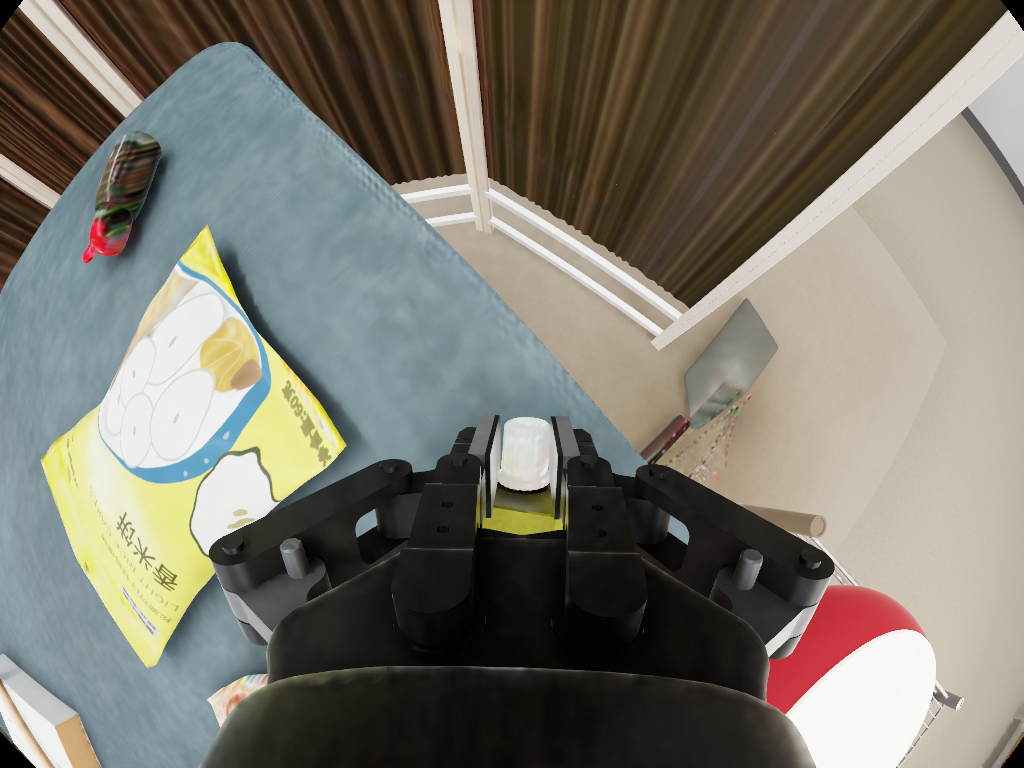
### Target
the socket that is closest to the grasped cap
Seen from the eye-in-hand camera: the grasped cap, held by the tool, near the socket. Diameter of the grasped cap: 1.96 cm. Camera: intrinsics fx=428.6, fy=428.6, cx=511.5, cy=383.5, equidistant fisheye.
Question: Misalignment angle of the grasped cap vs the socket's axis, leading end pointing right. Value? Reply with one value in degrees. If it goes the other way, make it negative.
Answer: 5
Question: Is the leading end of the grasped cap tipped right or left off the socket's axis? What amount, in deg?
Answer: right, 5 deg
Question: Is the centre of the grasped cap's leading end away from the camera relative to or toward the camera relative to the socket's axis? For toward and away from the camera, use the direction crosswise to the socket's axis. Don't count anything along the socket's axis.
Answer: toward
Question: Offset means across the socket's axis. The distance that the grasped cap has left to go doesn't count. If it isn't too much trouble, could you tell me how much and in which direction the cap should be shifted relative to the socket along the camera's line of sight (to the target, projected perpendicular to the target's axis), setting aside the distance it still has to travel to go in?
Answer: 7.6 mm away from the camera
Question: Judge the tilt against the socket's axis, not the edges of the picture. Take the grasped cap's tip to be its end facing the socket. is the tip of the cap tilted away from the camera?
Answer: yes
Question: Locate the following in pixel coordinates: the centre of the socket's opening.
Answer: (522, 483)
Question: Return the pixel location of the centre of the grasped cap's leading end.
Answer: (524, 480)
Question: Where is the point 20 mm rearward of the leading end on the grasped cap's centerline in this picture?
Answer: (525, 429)
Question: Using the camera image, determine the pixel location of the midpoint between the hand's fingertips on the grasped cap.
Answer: (524, 447)
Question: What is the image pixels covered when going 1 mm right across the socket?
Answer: 2.6
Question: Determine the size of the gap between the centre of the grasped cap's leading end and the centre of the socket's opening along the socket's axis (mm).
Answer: 3.9 mm
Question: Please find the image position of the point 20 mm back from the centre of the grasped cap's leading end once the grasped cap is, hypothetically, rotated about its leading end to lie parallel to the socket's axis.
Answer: (530, 428)
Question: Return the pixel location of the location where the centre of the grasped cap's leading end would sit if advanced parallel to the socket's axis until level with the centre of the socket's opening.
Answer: (522, 490)
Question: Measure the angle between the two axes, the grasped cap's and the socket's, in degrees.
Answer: 7 deg
